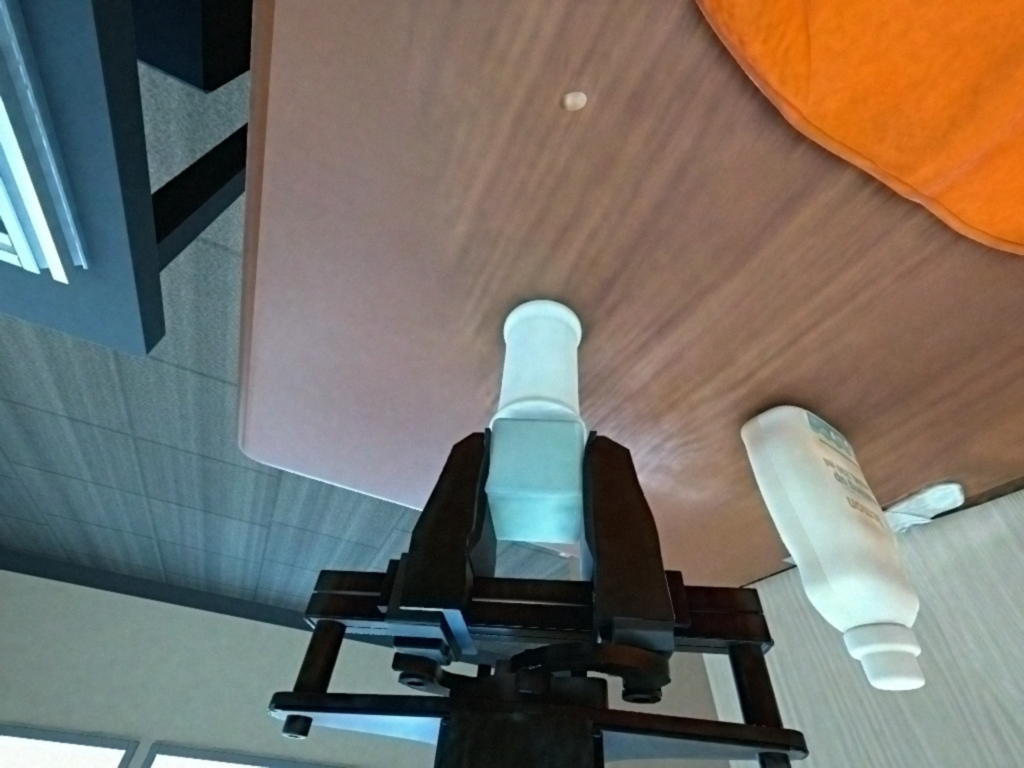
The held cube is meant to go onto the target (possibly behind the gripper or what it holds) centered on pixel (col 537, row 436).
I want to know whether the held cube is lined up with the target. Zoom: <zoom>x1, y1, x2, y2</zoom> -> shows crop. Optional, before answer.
<zoom>430, 330, 640, 540</zoom>
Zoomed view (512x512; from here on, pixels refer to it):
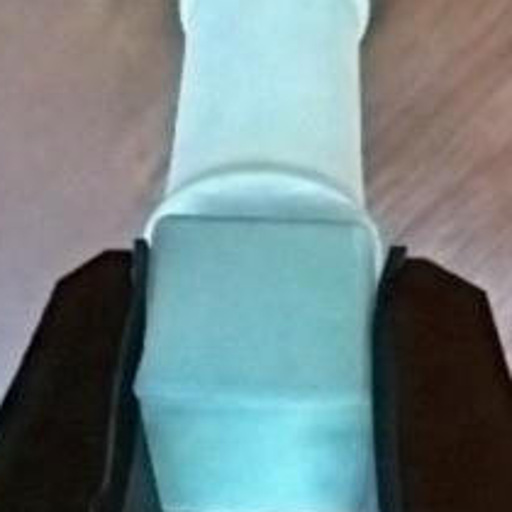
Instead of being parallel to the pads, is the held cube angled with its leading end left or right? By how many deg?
0 deg
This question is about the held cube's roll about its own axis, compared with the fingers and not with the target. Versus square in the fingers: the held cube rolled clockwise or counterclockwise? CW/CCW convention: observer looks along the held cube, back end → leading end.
clockwise
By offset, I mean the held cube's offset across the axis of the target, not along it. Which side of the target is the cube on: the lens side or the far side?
the lens side
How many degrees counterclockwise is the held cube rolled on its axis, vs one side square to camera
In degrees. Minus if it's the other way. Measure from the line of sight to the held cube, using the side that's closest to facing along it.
+1
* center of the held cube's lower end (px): (262, 277)
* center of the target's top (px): (261, 259)
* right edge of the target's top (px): (383, 266)
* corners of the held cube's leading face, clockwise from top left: (153, 206), (374, 214), (358, 340), (164, 331)
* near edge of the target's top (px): (265, 180)
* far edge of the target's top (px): (258, 327)
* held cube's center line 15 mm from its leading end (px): (257, 386)
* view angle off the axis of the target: 53 deg
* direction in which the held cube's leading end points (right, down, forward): [0.07, -0.72, 0.69]
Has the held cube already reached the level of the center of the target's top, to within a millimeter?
no
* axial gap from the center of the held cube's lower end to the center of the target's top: 4.0 mm
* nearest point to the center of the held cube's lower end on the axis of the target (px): (260, 286)
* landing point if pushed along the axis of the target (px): (263, 250)
